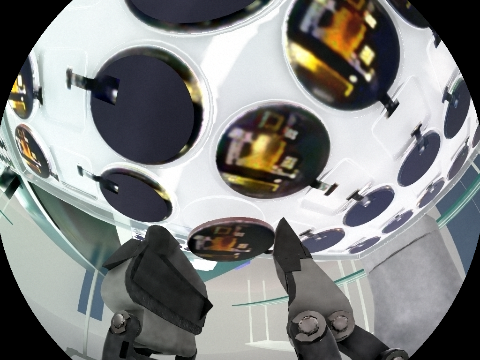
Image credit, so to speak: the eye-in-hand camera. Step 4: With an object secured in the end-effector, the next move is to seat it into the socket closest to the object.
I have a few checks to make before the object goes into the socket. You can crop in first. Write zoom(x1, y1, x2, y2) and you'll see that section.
zoom(110, 140, 310, 340)
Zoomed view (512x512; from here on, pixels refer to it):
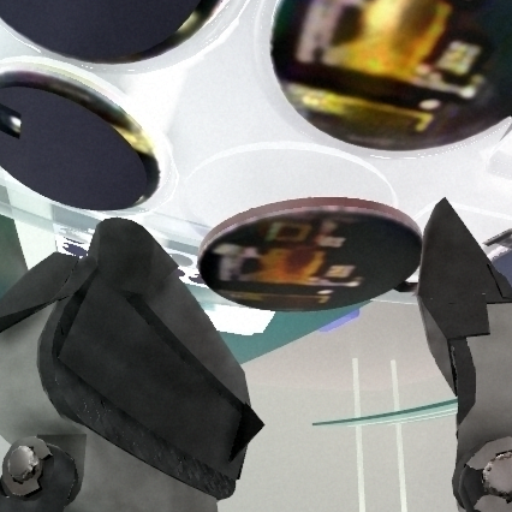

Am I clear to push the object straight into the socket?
No. Swing the object's rear end 5° left and 3° to the far side, pivoting on its leading end. Shift the object 5.1 mm left and 3.9 mm to the far side. Then guide it straight in.
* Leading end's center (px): (311, 259)
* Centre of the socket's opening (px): (288, 217)
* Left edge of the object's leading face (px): (199, 262)
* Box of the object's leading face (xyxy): [198, 193, 422, 301]
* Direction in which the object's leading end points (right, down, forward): [-0.12, -0.66, 0.74]

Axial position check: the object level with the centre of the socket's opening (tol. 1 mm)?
No
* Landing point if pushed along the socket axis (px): (311, 209)
